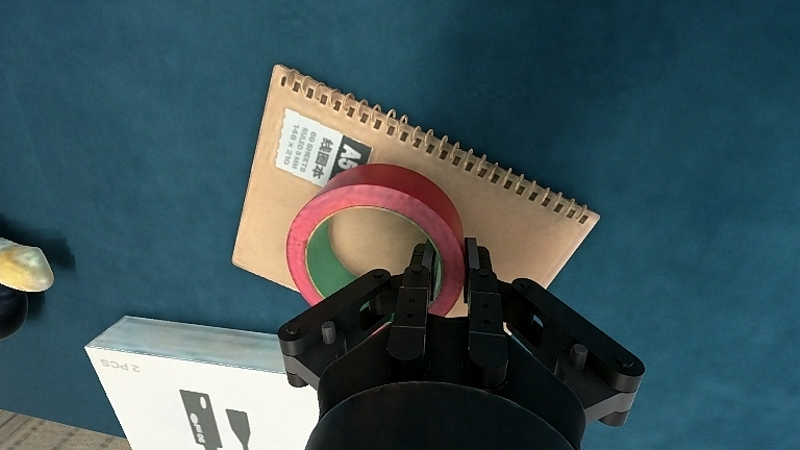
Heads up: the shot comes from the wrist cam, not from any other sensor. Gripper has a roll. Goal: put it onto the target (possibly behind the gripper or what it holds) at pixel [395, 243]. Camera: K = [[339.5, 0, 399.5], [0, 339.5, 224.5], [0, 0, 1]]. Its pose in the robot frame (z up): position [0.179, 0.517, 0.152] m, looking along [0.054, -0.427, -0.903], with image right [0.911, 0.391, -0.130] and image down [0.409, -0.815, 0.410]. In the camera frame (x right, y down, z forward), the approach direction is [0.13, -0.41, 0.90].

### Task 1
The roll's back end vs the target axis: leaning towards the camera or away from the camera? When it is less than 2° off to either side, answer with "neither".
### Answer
away
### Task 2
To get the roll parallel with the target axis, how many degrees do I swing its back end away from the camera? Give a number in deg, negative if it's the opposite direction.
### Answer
-3
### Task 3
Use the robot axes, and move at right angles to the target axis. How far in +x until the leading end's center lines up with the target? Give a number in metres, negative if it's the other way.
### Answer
+0.0079
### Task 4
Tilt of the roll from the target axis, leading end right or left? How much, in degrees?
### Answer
0°
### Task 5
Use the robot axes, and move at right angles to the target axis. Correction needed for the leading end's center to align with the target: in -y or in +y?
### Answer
-y
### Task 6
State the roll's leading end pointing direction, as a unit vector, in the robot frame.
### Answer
[0.00, 0.06, -1.00]
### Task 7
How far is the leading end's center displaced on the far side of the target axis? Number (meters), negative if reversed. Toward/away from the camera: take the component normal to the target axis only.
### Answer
-0.0024
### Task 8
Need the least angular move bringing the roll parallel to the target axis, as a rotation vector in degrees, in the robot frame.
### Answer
[-3, 0, 0]
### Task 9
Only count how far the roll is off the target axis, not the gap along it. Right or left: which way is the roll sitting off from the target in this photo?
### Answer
left
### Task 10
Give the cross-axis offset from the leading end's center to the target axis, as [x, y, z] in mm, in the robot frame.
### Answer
[7.9, -1.7, 0.0]
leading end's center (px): (384,239)
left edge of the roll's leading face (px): (310,213)
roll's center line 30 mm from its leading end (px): (374,264)
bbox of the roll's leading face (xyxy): [309, 163, 464, 300]
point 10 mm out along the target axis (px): (393,250)
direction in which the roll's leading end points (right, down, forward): [0.15, -0.46, 0.88]
